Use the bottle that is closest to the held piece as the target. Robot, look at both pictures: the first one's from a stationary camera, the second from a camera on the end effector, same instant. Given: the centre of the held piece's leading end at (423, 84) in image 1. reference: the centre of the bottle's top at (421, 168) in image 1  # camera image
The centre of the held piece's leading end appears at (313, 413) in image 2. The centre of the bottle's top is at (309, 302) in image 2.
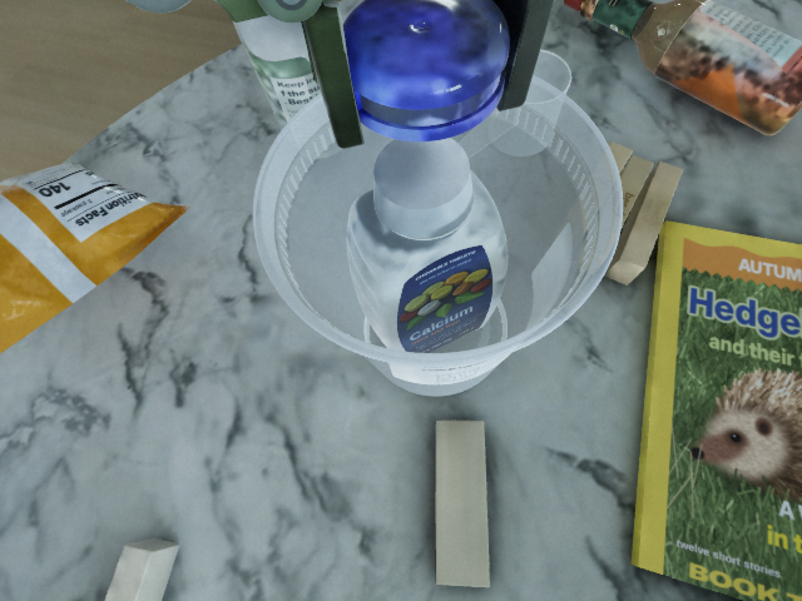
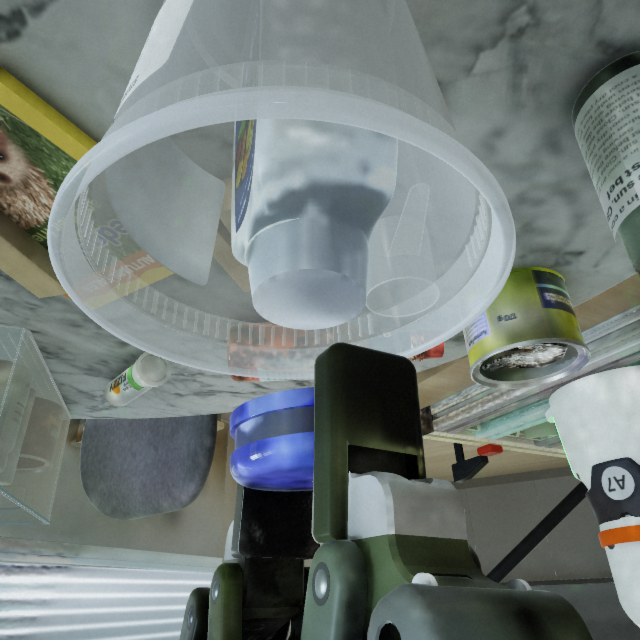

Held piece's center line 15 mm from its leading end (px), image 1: (421, 26)
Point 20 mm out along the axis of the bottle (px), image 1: (418, 120)
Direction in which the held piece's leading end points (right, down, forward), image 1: [0.08, 0.44, 0.89]
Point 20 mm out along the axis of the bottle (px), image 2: (311, 371)
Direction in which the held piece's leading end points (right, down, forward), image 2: [-0.08, -0.89, 0.45]
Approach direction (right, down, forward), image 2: [-0.03, -0.87, 0.50]
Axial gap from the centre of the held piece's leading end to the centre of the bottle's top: 30.0 mm
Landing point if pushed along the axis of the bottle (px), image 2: (311, 307)
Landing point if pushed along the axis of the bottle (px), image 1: (426, 162)
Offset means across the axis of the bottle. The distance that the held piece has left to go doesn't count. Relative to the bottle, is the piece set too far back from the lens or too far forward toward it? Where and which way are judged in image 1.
Too far back from the lens, 2.1 mm.
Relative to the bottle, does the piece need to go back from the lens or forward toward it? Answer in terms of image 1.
Forward toward the lens, 2.1 mm.
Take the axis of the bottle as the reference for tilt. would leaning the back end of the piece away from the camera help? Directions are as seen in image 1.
no
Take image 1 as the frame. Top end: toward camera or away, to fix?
toward
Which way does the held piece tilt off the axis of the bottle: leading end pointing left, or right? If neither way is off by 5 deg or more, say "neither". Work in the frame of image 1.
neither
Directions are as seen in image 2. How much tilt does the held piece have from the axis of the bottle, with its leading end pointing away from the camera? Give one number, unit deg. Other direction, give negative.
-3
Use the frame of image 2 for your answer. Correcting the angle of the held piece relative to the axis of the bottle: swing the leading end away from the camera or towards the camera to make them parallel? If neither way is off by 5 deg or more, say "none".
none
